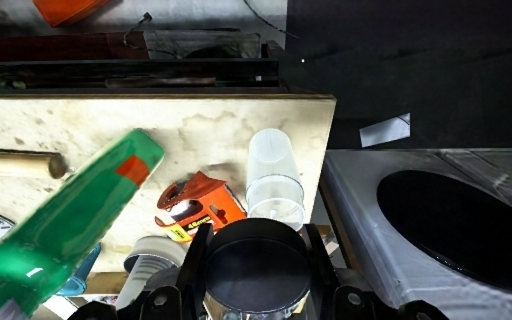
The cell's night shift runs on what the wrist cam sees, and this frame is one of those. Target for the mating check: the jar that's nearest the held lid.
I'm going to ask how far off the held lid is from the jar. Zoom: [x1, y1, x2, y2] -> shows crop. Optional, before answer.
[150, 120, 340, 310]
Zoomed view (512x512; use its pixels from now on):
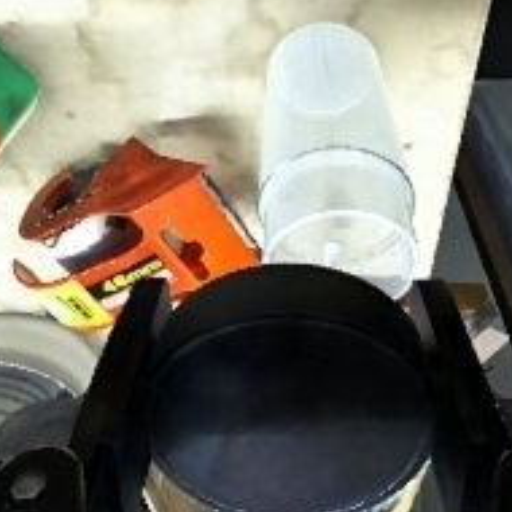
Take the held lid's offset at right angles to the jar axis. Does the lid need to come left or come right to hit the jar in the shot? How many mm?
Right, 12.2 mm
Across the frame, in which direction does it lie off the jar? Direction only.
left
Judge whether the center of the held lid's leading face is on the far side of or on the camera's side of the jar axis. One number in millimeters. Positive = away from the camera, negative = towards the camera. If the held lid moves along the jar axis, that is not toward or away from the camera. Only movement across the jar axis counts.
-15.2
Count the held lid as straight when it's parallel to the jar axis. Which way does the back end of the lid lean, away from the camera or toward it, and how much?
Toward the camera, 11 degrees.
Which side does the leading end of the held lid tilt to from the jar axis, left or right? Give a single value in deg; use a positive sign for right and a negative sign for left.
-1
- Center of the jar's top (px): (340, 267)
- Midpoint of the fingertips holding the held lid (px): (288, 305)
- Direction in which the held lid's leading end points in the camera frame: [0.01, -0.38, 0.92]
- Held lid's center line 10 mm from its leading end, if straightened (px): (288, 427)
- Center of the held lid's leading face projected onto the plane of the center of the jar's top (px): (290, 227)
